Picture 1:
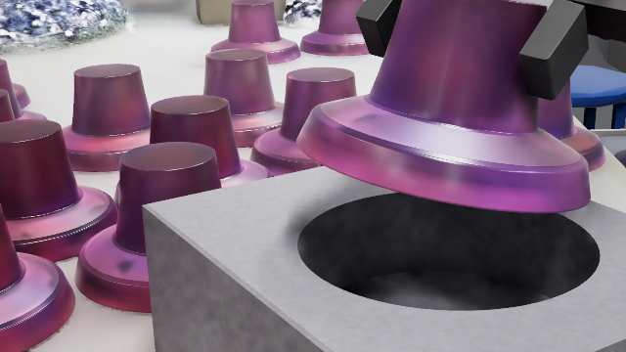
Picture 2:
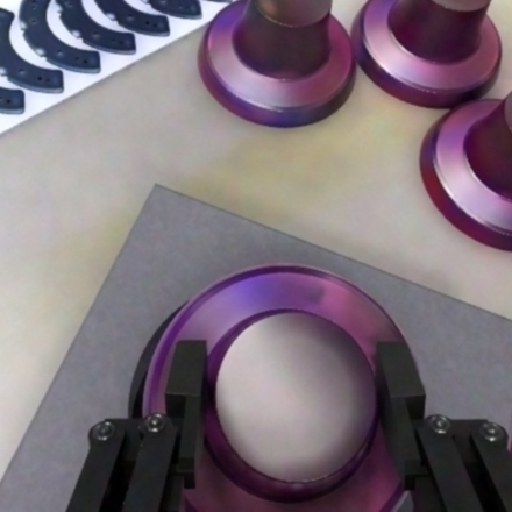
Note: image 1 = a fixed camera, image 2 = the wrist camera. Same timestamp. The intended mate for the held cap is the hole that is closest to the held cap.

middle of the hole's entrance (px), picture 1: (445, 241)
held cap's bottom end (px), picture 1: (440, 165)
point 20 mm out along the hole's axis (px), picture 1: (447, 171)
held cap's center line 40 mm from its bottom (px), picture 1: (471, 17)
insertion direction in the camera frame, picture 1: [0.02, 0.95, 0.32]
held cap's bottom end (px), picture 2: (285, 403)
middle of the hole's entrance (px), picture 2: (261, 406)
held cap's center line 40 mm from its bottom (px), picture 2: (293, 395)
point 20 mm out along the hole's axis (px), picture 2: (270, 389)
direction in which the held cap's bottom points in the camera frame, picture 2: [-0.02, 0.38, 0.92]
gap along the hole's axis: 19.8 mm
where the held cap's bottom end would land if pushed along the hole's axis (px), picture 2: (275, 419)
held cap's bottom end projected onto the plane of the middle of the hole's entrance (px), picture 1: (439, 233)

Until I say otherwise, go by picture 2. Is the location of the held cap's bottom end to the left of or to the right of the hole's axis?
right

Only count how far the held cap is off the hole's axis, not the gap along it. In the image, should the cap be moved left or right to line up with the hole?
Left

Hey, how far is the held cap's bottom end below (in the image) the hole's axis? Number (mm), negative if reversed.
3.8

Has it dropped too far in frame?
Yes

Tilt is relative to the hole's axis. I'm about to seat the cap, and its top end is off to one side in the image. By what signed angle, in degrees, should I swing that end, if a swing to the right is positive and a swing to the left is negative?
6°

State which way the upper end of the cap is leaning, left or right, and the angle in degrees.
Left, 6 degrees

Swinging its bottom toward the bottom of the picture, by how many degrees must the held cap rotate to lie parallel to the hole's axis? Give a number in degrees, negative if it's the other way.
10

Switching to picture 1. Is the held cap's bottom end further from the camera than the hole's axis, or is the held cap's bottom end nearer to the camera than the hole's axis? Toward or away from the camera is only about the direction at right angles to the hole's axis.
further

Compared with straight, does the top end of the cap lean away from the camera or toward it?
away

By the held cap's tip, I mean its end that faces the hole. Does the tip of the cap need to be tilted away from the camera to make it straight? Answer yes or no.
yes
